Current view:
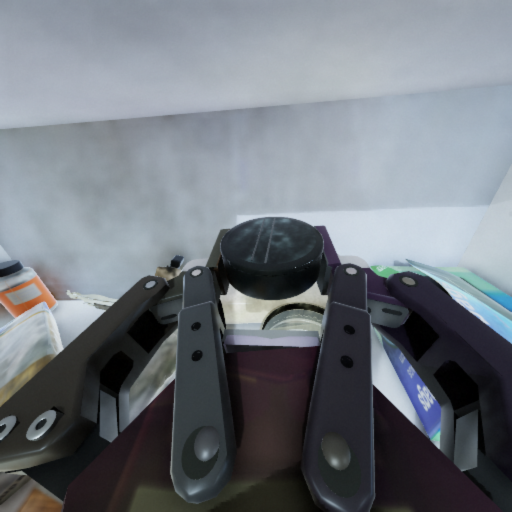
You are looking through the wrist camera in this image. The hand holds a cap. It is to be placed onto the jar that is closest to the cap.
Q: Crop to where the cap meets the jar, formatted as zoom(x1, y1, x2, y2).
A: zoom(150, 160, 440, 450)
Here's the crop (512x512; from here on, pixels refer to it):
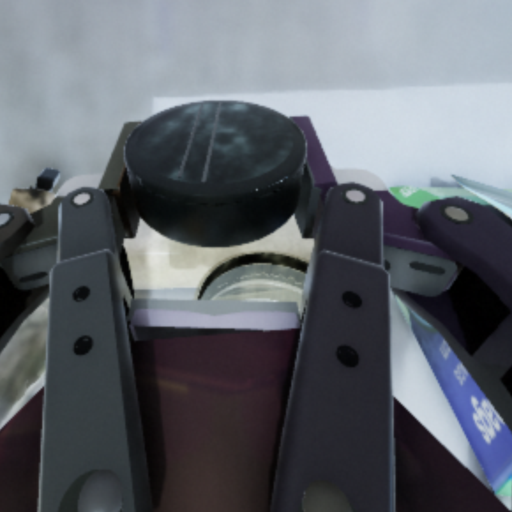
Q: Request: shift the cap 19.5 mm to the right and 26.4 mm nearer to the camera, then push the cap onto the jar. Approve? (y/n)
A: No. Swing the cap's tail end 8° further from the camera, pivoting on its bottom. Then make that move, and push it straight on.
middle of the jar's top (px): [274, 306]
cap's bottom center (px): [214, 185]
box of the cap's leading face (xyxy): [134, 143, 299, 248]
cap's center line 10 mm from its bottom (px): [213, 161]
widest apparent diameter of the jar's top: 180 px
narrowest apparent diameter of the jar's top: 139 px
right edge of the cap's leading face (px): [299, 189]
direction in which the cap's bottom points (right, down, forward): [0.08, 0.81, 0.59]
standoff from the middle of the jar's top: 24.9 mm
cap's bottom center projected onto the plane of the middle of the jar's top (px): [216, 242]
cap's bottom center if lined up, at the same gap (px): [280, 241]
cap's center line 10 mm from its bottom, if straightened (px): [214, 159]
